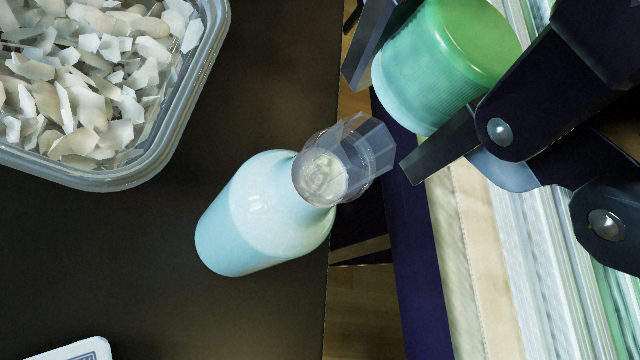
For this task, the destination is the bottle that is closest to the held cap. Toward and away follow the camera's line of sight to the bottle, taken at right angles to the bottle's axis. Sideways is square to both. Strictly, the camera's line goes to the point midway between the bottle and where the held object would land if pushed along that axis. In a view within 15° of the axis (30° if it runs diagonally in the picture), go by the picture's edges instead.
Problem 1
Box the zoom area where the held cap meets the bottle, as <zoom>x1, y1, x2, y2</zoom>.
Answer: <zoom>290, 0, 540, 250</zoom>
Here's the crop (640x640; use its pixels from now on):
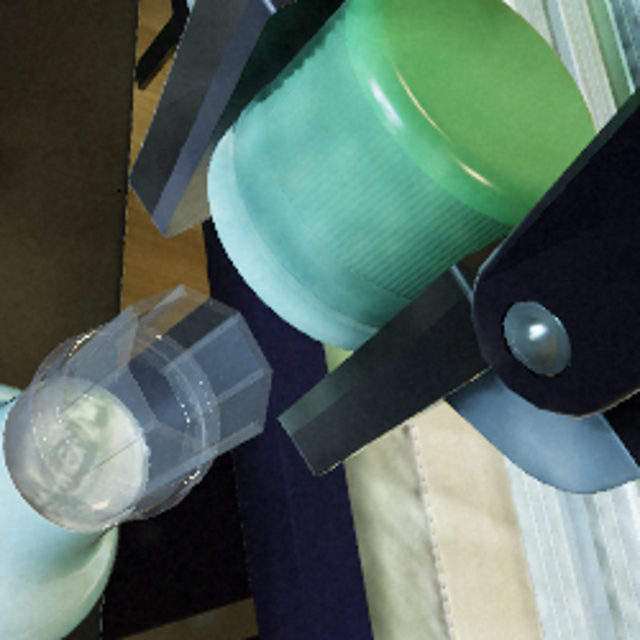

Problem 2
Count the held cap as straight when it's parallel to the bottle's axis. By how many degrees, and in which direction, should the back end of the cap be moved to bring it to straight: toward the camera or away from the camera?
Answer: 5°, toward the camera

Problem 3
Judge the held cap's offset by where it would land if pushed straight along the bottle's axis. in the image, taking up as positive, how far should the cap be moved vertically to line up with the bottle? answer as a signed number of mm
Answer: -3.5 mm

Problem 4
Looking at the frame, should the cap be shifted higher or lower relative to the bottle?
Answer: Lower

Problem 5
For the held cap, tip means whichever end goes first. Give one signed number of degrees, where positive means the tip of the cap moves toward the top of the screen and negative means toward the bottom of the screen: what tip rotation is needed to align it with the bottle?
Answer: 5

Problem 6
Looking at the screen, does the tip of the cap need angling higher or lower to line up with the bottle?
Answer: Higher
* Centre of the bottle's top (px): [197, 368]
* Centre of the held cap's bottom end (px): [324, 233]
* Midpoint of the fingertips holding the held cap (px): [288, 294]
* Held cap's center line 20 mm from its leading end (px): [486, 83]
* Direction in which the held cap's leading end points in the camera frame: [-0.43, 0.40, 0.81]
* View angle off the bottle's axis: 39°
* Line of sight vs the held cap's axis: 54°
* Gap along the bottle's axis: 25.0 mm
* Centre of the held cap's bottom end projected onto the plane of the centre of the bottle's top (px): [185, 339]
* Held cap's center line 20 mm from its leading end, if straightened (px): [490, 106]
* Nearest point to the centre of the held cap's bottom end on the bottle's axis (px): [340, 268]
